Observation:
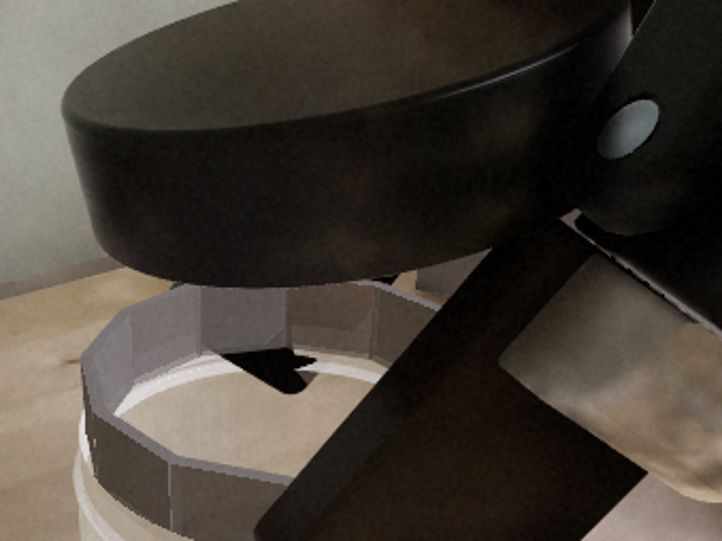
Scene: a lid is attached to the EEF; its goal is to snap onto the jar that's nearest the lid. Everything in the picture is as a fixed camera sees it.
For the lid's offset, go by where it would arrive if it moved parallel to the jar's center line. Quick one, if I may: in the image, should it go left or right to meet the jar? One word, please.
left
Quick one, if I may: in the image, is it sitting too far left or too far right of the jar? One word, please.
right
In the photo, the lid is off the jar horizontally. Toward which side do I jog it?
The left side
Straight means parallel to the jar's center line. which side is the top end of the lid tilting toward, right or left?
left
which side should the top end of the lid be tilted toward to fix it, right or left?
right
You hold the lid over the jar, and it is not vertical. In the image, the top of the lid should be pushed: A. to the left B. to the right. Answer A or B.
B
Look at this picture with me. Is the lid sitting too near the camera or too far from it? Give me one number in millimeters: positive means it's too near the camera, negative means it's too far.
-2 mm
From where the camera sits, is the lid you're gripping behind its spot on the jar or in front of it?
Behind
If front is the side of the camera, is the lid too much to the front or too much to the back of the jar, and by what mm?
Too much to the back, 2 mm.
